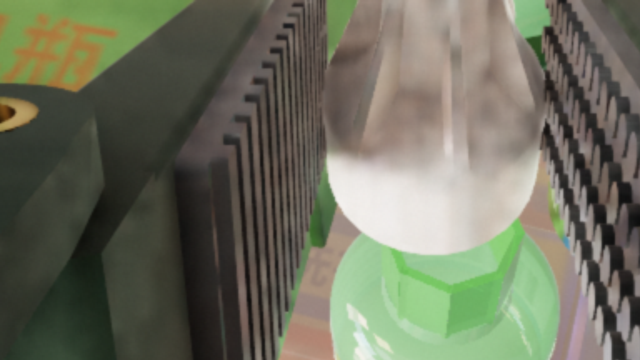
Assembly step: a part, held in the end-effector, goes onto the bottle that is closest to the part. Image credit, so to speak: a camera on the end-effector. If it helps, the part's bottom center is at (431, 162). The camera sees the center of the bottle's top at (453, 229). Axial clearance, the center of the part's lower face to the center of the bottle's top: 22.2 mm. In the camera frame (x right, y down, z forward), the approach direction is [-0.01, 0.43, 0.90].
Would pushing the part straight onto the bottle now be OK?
Not yet. Shift the part 3.8 mm to the right and 3.0 mm away from the viewer. Then guide it straight on.
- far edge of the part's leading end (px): (440, 77)
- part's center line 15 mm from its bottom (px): (434, 93)
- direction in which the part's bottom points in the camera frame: [0.01, 0.41, 0.91]
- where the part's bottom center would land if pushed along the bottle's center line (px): (426, 245)
